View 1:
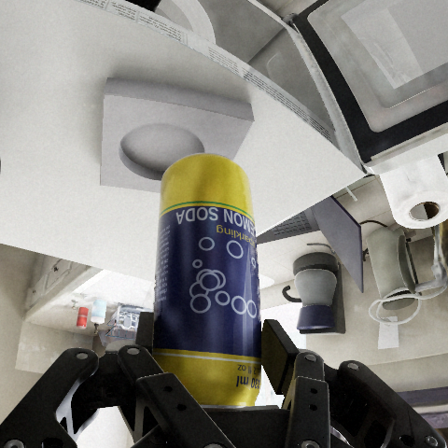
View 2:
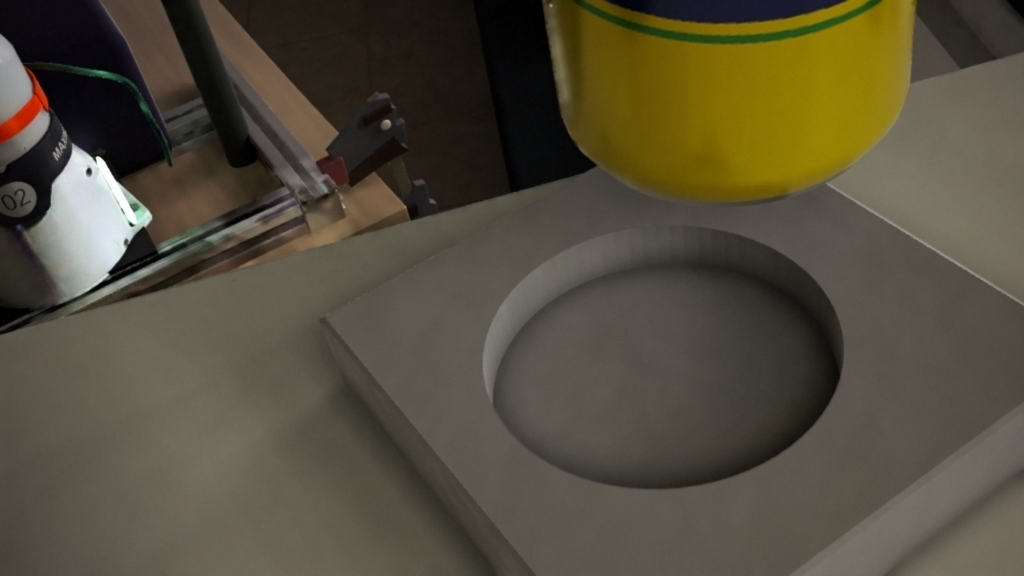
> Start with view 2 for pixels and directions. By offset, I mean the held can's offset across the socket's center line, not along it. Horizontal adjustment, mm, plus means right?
-14.8 mm

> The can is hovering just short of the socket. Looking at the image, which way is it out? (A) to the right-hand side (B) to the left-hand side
A

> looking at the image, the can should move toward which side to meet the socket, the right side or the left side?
the left side

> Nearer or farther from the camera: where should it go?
nearer

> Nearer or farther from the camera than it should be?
farther

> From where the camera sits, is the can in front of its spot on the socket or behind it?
behind
